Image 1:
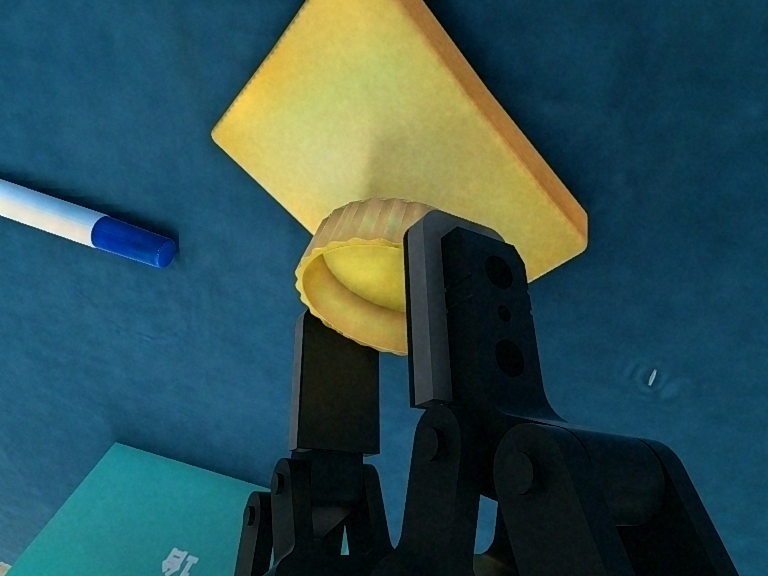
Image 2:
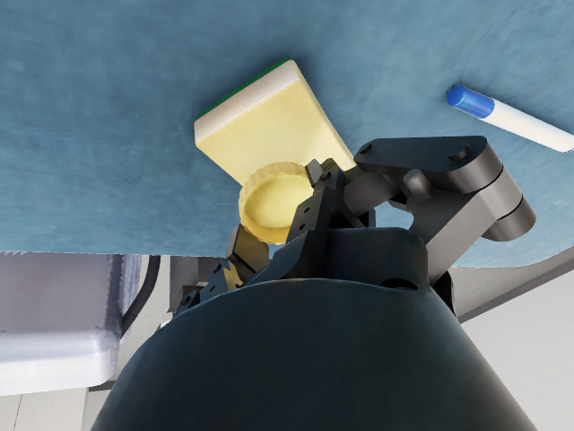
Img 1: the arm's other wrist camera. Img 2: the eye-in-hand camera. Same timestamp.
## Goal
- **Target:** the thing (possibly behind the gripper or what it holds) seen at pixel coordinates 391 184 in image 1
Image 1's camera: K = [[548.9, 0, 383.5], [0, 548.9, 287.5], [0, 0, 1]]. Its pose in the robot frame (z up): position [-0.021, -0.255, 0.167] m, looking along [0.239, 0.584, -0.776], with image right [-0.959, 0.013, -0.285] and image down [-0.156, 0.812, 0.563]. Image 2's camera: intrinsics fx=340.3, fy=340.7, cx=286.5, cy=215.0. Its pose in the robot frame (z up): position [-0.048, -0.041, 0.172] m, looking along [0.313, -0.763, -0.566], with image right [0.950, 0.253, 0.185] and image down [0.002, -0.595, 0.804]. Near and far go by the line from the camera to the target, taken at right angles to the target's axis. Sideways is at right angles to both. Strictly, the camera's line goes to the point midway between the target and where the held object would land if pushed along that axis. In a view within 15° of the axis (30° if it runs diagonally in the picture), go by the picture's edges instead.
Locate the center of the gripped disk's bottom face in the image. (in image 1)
(404, 259)
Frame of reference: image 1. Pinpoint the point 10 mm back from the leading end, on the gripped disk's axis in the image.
(395, 291)
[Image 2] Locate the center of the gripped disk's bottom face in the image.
(279, 197)
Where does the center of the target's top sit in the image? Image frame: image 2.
(287, 166)
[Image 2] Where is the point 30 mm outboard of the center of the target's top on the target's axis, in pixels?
(296, 203)
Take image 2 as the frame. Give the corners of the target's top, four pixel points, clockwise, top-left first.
(188, 147), (298, 77), (364, 180), (279, 221)
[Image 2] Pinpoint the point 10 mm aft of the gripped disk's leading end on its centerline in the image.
(283, 207)
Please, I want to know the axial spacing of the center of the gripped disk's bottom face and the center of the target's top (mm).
29.9
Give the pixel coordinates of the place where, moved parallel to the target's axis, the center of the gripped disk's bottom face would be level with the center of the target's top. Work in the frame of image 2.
(271, 159)
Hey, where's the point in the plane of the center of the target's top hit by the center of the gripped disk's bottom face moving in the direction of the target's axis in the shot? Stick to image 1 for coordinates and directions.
(430, 206)
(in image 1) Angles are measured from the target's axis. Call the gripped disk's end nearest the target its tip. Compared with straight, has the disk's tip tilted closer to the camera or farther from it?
Closer to the camera.
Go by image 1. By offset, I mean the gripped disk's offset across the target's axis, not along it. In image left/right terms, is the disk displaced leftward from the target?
No
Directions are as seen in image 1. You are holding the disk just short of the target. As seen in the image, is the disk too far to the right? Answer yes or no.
Yes
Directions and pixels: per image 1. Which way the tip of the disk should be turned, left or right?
It should be turned to the right.
